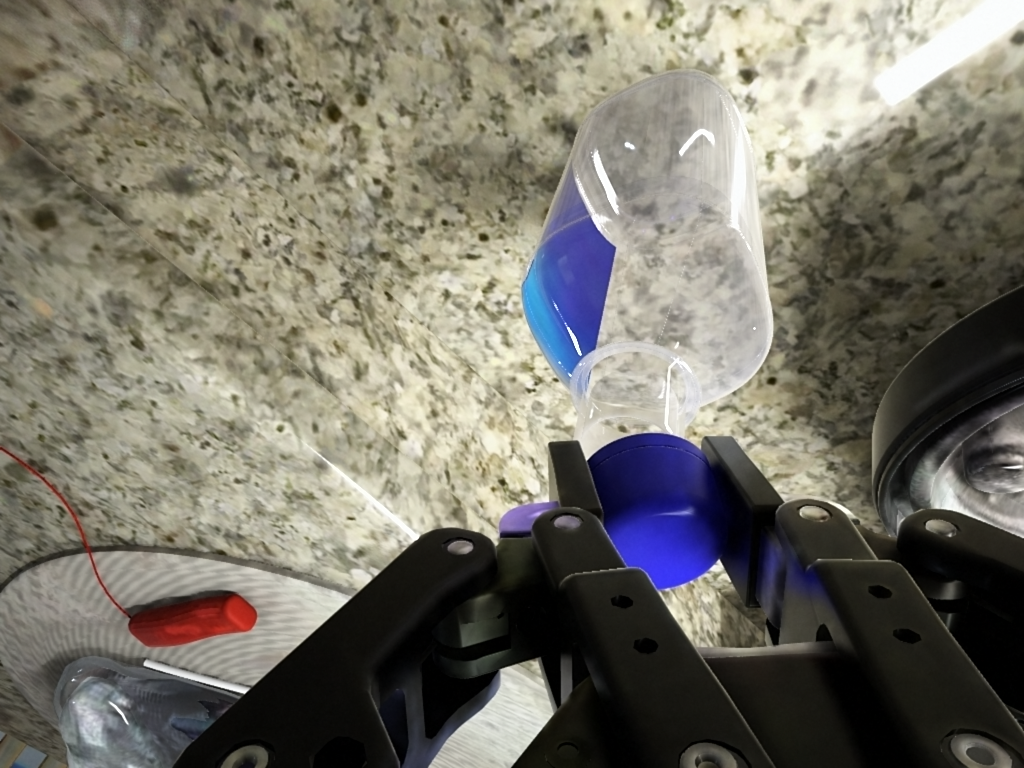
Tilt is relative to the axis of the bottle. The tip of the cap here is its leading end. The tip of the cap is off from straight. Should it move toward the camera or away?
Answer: toward
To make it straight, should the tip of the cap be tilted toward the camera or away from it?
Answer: The tip should be tilted 2° toward the camera.
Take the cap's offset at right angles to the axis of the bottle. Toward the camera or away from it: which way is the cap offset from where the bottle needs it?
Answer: Away
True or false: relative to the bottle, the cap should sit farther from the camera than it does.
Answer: False
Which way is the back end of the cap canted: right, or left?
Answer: It's canted right.
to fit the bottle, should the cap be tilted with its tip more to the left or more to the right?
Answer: right
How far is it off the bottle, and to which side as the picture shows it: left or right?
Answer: 4.3 mm to the right
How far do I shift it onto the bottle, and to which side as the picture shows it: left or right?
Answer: 4.3 mm to the left
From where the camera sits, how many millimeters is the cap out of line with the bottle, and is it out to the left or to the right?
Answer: 4.3 mm, to the right
